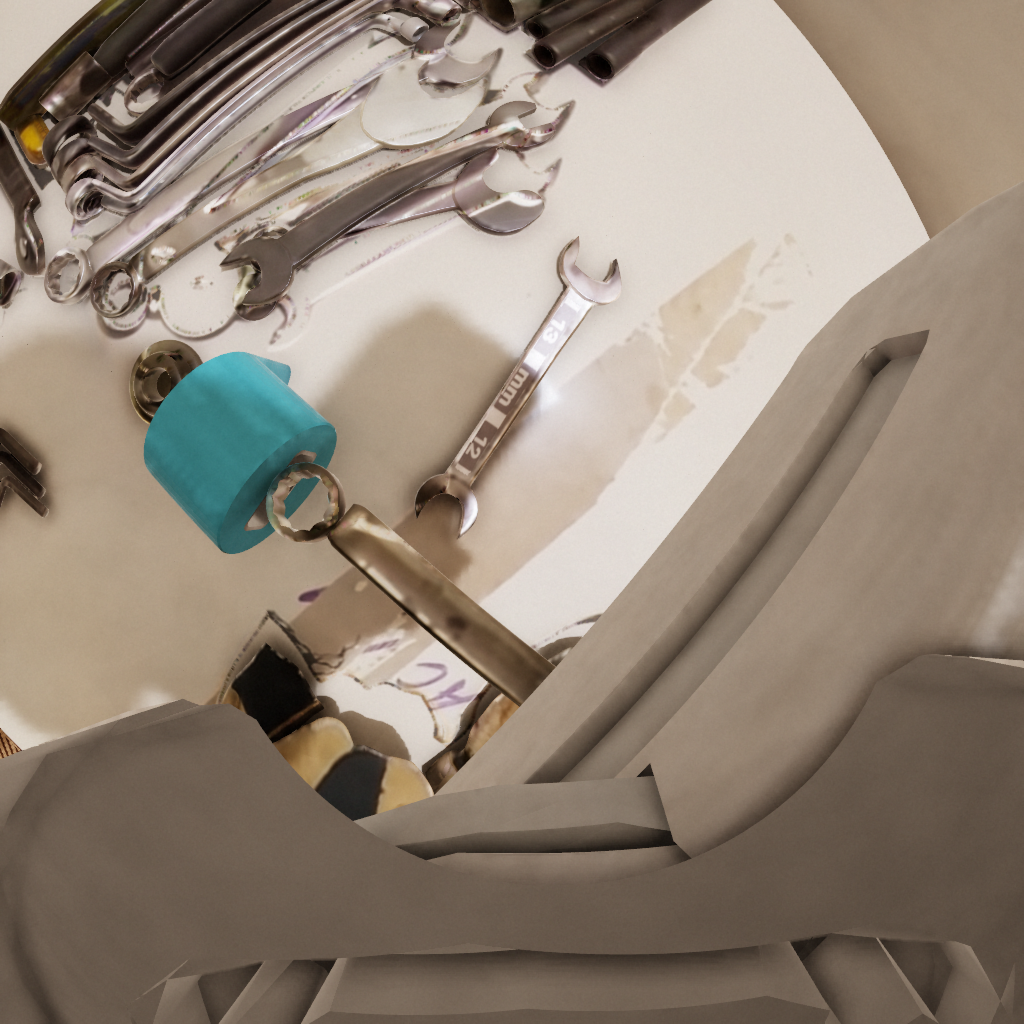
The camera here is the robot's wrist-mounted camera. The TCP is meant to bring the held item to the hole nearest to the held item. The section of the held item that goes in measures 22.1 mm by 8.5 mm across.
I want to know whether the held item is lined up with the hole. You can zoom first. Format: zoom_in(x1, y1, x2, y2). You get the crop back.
zoom_in(110, 350, 450, 690)
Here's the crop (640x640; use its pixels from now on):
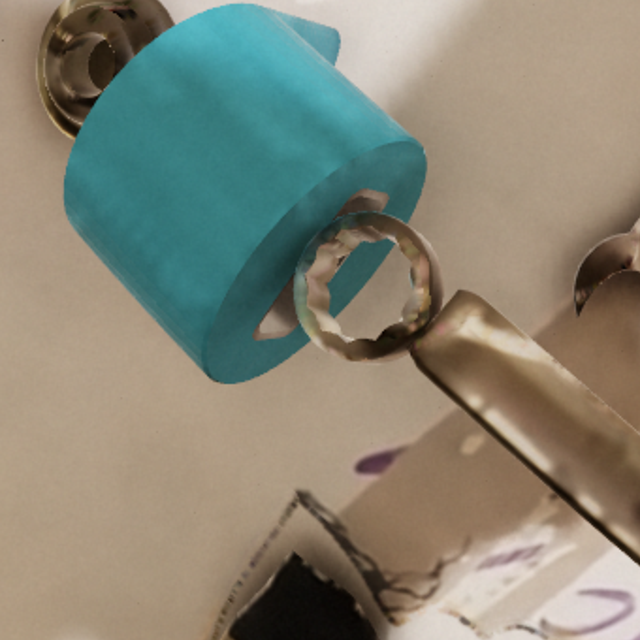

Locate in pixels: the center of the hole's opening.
x=320, y=266

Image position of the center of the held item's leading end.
x=317, y=243

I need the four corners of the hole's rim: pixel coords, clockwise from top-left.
x=353, y=194, x=387, y=201, x=292, y=330, x=253, y=334

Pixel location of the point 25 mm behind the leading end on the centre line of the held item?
x=433, y=349

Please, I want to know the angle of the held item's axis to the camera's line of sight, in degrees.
64

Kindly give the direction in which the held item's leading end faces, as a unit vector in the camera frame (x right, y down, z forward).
[-0.78, -0.62, 0.06]

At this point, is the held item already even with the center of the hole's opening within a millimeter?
yes

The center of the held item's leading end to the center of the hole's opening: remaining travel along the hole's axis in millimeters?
0 mm

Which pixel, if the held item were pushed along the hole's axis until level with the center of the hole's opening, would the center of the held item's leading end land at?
x=315, y=241

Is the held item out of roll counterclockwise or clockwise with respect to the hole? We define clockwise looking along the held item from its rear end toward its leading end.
clockwise

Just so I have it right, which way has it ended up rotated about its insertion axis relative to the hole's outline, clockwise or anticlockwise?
Clockwise

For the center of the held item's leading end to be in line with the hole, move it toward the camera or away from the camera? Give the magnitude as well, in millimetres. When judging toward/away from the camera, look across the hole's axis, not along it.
9 mm away

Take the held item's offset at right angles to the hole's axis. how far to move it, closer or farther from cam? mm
farther, 9 mm

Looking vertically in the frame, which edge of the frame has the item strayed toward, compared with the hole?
The top edge

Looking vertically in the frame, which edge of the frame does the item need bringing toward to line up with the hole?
The bottom edge

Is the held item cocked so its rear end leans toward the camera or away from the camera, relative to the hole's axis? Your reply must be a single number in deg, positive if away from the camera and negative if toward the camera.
-5

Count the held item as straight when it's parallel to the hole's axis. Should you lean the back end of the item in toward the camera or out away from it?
away
